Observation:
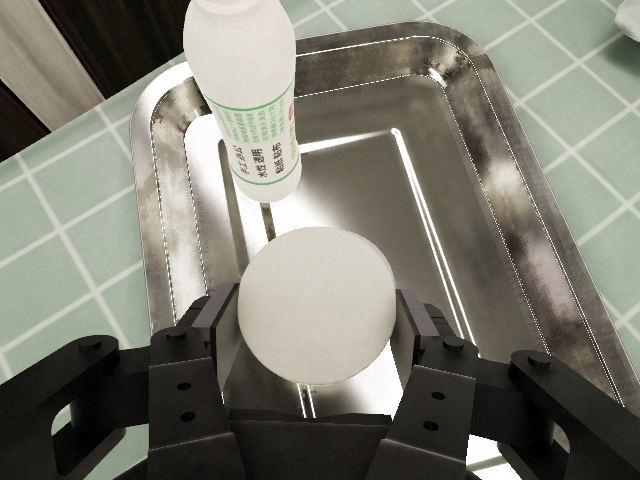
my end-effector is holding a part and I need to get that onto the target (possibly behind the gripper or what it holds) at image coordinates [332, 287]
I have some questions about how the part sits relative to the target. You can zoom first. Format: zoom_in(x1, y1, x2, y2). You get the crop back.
zoom_in(160, 110, 500, 450)
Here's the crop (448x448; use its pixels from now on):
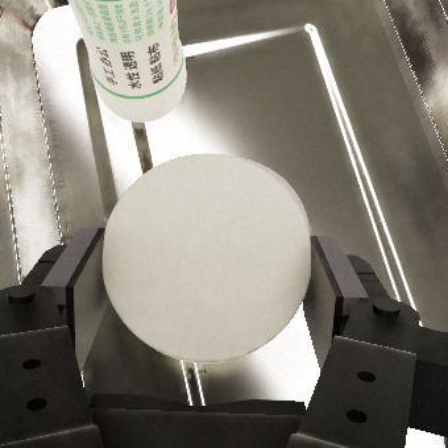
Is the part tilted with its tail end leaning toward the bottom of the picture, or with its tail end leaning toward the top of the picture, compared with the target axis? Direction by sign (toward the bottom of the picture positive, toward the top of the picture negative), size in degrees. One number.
+1
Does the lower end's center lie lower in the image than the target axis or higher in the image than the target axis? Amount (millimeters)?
7.5 mm lower
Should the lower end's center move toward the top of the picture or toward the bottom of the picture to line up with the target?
up
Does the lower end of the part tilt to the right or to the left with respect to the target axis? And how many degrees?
0°
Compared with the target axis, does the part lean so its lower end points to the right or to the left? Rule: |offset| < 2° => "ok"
ok
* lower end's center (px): (206, 259)
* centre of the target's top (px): (227, 233)
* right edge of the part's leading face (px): (305, 259)
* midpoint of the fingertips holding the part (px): (206, 271)
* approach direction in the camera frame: [-0.01, 0.34, 0.94]
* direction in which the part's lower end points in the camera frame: [0.00, 0.33, 0.94]
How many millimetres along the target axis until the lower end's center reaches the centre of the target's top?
Hard to tell from nearly end-on: roughly 0 to 15 mm. A look from the side would help.
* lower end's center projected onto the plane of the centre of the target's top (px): (206, 260)
